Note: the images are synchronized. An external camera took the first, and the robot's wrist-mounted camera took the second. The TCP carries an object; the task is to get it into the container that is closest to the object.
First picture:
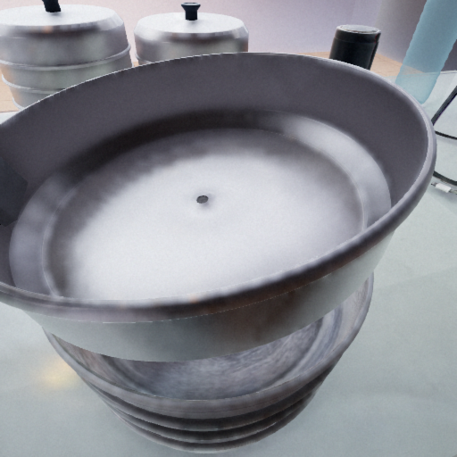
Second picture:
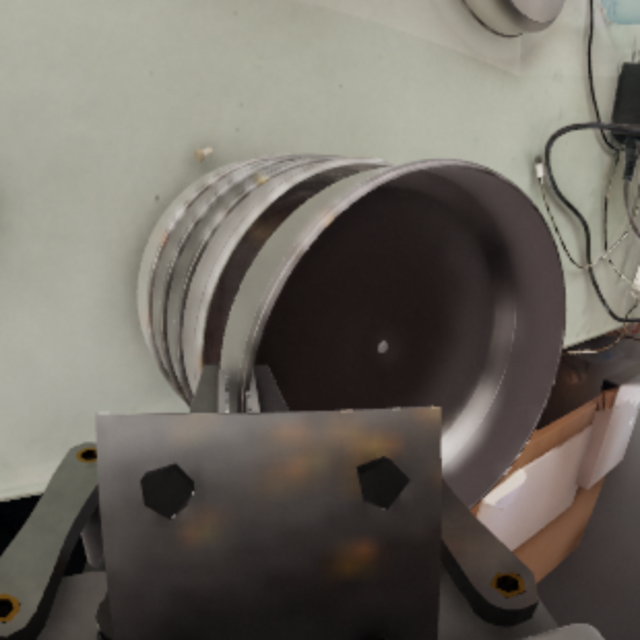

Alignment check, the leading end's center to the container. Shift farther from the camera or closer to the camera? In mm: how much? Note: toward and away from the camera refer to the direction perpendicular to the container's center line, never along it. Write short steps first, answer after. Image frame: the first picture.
The first picture: leading end at (202, 202), container at (208, 230)
The second picture: leading end at (381, 346), container at (357, 333)
Let g be the gap along the axis, d the offset away from the first picture's camera, and s the offset to the right in the first picture
s ≈ -2.2 mm
In the first picture it looks 12.8 mm out along the axis: 0.71 g + 0.7 d + 0.01 s = 12.8
In the second picture it looks 0.9 mm across the axis (down is positive): -0.97 d - 0.24 s = 0.9
Solving: g = 18.4 mm, d = -0.4 mm
Final answer: farther, 0.4 mm
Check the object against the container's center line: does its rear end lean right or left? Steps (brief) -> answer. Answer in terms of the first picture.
Leading end at (202, 202)
30 mm back along its center line: (190, 141)
If it were straight, that would be at (200, 140)
The difference has a component of 9.8 px left
At about 2.65 px/mm, that's 9.8 / 2.65 = 3.7 mm
Its rear end leans asin(3.7 / 30) = 7° that way, so its leading end points right
Final answer: left
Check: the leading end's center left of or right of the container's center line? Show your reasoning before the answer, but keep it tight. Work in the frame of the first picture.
Leading end at (202, 202), container at (208, 230)
Gap along the axis ≈ 18.4 mm
Pushed straight in, it lands at (204, 231)
Its miss has a component of 4.4 px left
Scale that way ≈ 2.03 px/mm
Offset = 4.4 / 2.03 = 2.2 mm
Final answer: left
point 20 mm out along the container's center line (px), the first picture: (207, 198)
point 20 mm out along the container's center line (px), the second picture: (387, 346)
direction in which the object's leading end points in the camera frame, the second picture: [-0.49, -0.26, 0.84]
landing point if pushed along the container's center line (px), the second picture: (353, 333)
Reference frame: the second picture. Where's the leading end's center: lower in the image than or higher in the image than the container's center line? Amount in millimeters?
lower, 0.9 mm
